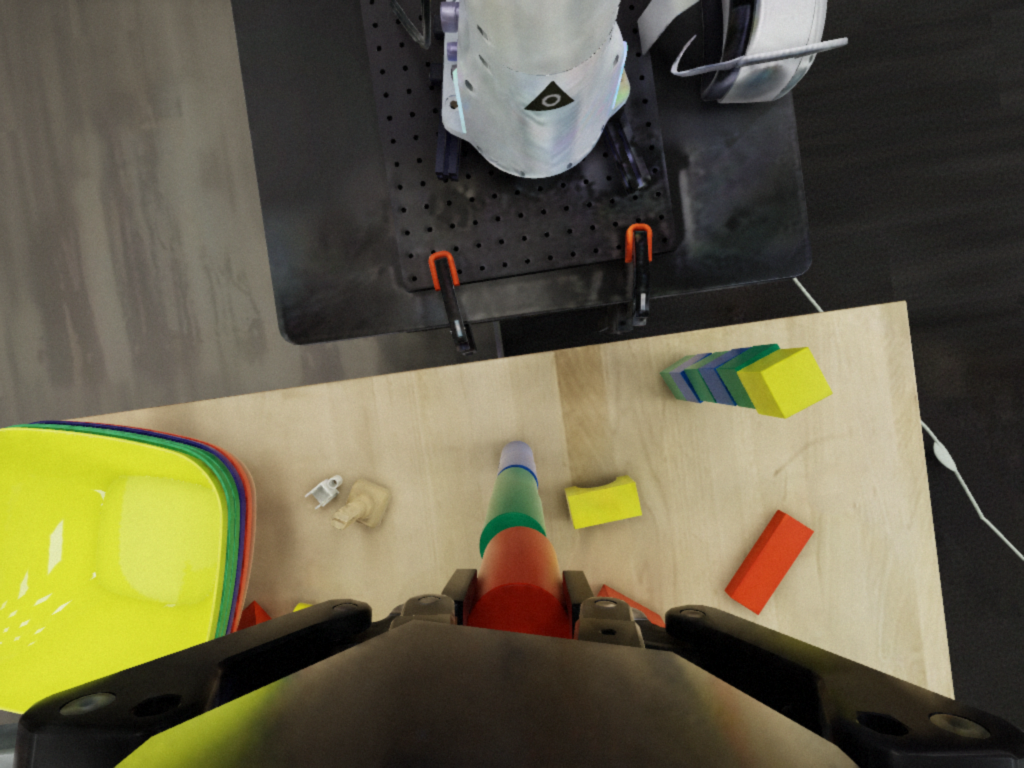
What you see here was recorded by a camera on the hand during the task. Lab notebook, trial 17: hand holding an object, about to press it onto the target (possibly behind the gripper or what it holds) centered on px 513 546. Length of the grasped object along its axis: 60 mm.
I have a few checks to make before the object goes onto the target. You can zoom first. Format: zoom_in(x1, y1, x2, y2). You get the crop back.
zoom_in(390, 500, 600, 710)
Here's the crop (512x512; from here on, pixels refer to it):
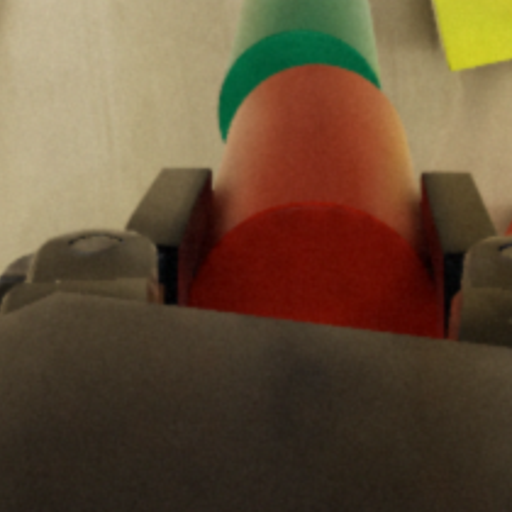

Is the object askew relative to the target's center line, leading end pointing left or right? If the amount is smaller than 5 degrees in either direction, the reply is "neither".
neither

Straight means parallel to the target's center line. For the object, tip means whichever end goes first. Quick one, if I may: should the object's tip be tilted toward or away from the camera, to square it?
Toward

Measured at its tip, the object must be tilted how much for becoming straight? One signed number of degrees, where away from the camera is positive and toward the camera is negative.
-4°

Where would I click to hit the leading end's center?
[316, 155]

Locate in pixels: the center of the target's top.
[301, 114]

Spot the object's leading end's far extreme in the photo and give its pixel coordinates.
[314, 248]

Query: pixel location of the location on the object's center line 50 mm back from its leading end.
[314, 298]

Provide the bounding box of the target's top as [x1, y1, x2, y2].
[218, 31, 384, 196]

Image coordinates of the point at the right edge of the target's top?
[386, 116]

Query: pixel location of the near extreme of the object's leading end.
[318, 63]

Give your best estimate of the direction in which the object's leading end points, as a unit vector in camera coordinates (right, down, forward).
[0.02, 0.04, 1.00]

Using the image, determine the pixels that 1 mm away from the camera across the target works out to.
5.7

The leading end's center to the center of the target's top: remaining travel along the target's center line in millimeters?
16.6 mm

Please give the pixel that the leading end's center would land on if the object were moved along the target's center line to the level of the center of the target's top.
[317, 117]

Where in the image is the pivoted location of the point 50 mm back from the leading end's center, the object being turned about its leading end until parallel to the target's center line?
[316, 324]
